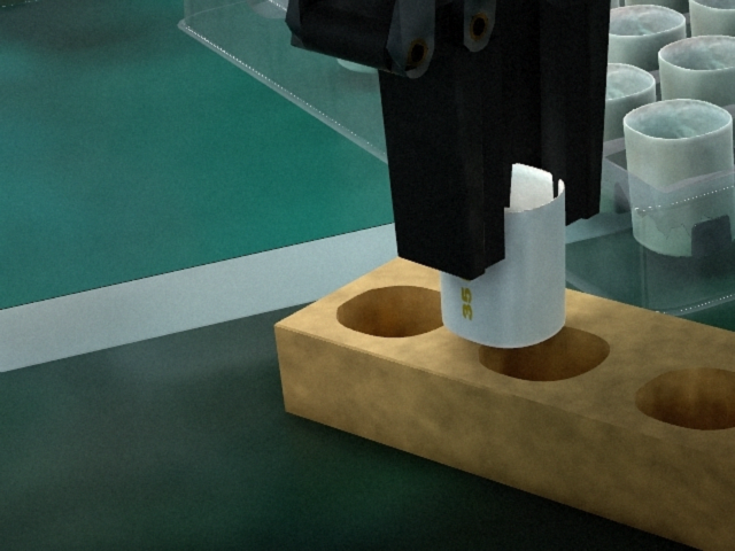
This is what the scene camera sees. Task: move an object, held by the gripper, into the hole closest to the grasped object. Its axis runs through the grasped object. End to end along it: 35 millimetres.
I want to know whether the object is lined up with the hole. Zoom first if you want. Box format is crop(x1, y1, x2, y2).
crop(310, 170, 690, 550)
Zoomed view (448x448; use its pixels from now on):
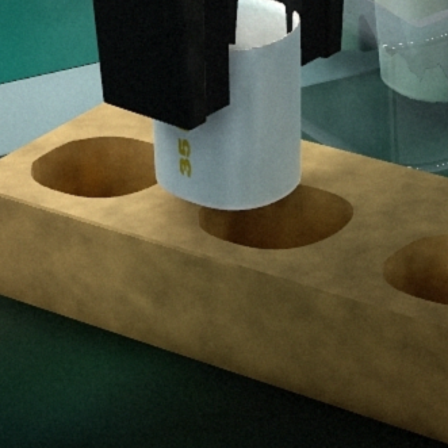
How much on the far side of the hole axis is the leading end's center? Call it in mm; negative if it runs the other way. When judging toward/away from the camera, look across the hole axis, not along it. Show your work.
Leading end at (226, 179), hole at (274, 214)
Gap along the axis ≈ 7.0 mm
Pushed straight in, it lands at (229, 210)
Its miss has a component of 7.8 px away from the camera
Scale that way ≈ 2.16 px/mm
Offset = 7.8 / 2.16 = 3.6 mm
=> +3.6
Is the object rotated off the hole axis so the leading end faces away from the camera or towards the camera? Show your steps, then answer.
If it were straight, the object would be seen about 65° from end-on
It's seen about 63° from end-on
Its back end leans 65 - 63 = 2° towards the camera, so its leading end points away from the camera
=> Away
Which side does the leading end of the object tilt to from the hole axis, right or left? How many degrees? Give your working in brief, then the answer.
Leading end at (226, 179)
10 mm back along its center line: (225, 135)
If it were straight, that would be at (222, 134)
The difference has a component of 2.7 px right
At about 4.99 px/mm, that's 2.7 / 4.99 = 0.5 mm
Its back end leans asin(0.5 / 10) = 3° that way, so its leading end points left
=> Left, 3°
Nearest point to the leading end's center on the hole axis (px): (271, 183)
